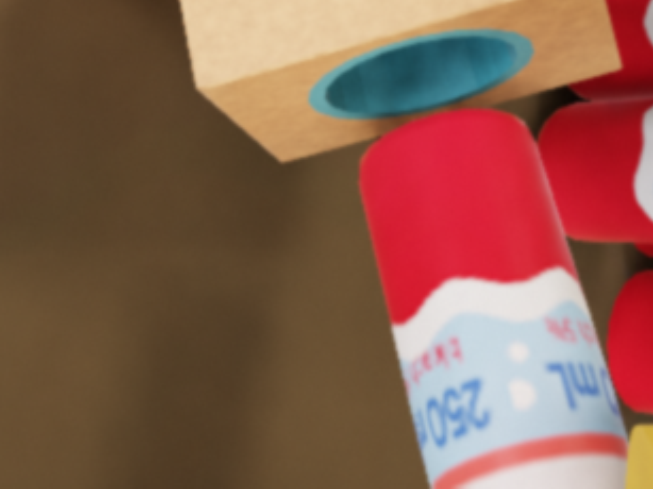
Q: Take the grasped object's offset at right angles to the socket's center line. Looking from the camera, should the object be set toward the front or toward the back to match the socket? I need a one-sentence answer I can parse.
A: It should be set toward the front.

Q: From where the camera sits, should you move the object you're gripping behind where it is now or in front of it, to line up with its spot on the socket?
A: In front

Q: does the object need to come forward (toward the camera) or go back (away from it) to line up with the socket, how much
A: forward, 28.7 mm

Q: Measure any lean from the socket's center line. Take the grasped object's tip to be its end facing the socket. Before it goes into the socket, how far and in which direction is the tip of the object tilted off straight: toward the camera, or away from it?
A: 9° away from the camera

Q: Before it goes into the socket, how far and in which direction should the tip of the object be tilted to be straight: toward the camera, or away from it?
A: 9° toward the camera

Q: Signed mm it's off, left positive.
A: -0.8 mm
